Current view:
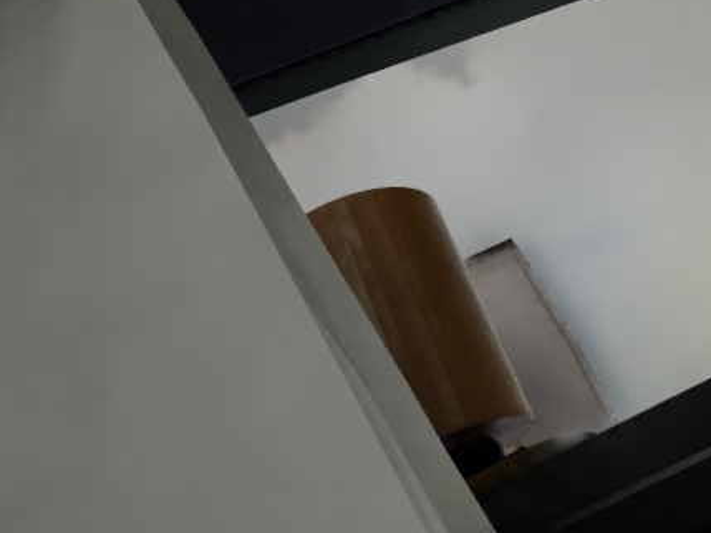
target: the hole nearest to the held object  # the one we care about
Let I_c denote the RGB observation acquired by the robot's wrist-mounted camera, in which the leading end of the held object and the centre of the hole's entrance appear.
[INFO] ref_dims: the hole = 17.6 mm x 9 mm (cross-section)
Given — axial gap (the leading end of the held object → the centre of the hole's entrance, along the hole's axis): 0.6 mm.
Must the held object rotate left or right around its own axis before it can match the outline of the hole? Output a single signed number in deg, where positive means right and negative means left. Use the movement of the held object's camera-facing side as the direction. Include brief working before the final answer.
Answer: Across its leading end, its midline runs from [428, 472] to [496, 436]
Matched to the hole, that would run from [425, 472] to [499, 436]
So it's rolled about 11° left
Answer: 11
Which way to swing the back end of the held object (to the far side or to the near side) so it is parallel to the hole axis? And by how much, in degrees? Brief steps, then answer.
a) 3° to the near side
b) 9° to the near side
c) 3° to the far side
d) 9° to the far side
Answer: Leading end at [462, 454]
10 mm back along its center line: [490, 518]
If it were straight, that would be at [488, 518]
The difference has a component of 0.5 px to the far side
At about 0.94 px/mm, that's 0.5 / 0.94 = 0.5 mm
Its back end leans asin(0.5 / 10) = 3° that way, so its leading end points to the near side
Answer: a
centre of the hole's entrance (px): [439, 462]
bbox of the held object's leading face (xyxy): [422, 435, 501, 473]
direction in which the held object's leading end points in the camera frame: [-0.40, -0.84, 0.38]
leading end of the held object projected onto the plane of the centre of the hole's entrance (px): [460, 451]
